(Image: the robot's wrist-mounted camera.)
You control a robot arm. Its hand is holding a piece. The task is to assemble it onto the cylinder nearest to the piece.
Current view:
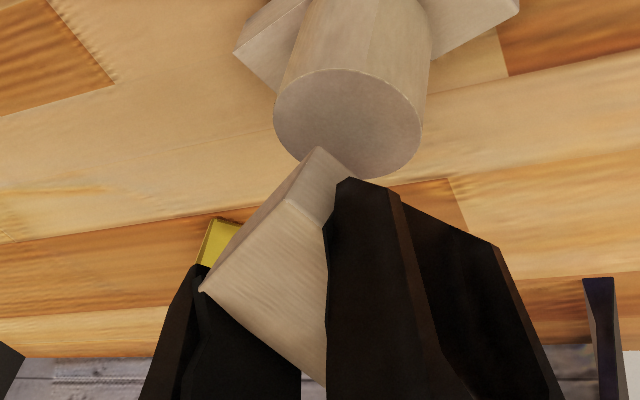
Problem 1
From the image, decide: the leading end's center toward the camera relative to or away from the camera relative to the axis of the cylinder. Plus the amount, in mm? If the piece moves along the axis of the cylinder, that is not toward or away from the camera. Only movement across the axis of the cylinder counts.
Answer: 2.5 mm away

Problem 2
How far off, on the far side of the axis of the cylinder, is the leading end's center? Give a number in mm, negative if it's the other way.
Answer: 2.5

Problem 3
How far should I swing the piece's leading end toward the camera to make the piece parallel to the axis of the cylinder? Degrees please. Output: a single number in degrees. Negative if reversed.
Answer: 10.6

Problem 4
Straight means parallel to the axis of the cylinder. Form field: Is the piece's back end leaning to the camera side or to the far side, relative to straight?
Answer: The back end leans 10.6° to the camera side.

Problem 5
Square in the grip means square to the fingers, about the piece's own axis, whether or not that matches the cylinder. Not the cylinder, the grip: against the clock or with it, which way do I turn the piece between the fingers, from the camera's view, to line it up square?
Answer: with

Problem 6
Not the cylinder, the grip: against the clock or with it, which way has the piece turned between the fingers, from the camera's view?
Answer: against

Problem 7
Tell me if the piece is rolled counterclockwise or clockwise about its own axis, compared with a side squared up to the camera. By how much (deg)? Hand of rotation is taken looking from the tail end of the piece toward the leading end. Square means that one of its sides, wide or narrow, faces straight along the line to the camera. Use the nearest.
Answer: 16.8° clockwise
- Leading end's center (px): (341, 249)
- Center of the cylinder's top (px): (345, 130)
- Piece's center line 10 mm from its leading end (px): (321, 289)
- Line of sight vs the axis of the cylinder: 44.6°
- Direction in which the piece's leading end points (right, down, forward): [0.35, -0.58, 0.73]
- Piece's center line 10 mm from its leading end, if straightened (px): (331, 299)
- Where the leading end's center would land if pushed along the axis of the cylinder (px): (362, 142)
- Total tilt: 15.4°
